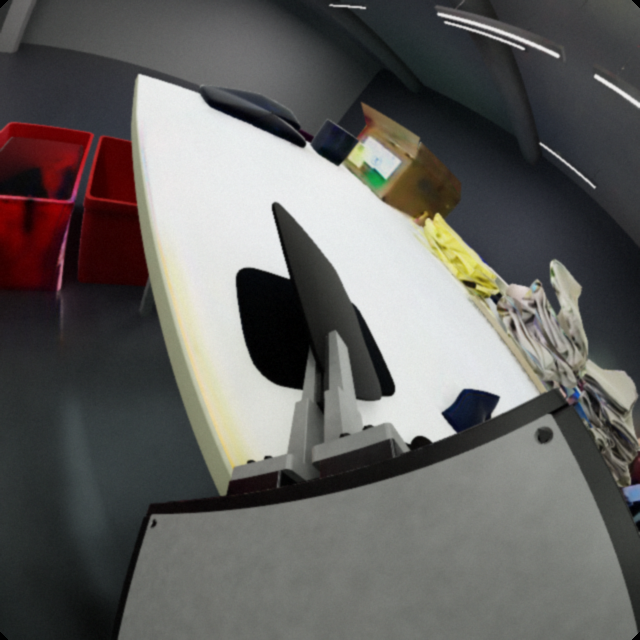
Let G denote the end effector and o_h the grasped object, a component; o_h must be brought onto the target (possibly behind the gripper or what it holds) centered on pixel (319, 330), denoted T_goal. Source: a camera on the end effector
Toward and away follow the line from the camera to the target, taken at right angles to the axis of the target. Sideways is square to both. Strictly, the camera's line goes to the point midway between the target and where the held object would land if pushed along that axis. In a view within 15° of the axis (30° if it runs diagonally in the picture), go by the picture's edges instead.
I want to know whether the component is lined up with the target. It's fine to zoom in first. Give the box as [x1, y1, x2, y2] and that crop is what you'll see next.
[60, 170, 440, 550]
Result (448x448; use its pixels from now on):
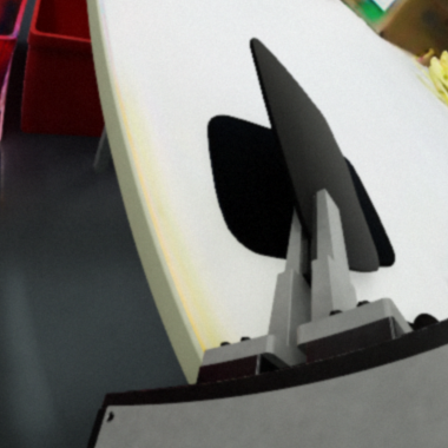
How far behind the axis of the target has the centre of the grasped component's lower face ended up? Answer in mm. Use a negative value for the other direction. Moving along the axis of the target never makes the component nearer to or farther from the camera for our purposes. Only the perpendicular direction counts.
-19.6
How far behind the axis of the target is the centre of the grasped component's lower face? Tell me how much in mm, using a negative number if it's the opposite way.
-19.6
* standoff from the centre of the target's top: 33.0 mm
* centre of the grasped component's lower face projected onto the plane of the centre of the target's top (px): x=290, y=197
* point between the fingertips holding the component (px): x=317, y=206
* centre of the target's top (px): x=306, y=189
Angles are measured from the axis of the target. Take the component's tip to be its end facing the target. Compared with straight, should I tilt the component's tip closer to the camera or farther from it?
Farther from the camera.
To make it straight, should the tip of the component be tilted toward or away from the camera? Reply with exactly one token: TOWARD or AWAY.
AWAY
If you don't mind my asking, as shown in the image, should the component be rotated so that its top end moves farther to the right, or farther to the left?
Its top end should move 22° farther to the left.
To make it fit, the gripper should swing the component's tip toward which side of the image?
Right
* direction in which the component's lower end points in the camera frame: [-0.86, 0.42, 0.29]
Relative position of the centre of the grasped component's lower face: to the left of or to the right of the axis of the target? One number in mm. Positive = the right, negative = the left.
-4.0
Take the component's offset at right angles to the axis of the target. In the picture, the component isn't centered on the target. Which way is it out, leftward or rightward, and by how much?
Leftward, 4.0 mm
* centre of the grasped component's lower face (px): x=320, y=162
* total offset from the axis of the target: 20.0 mm
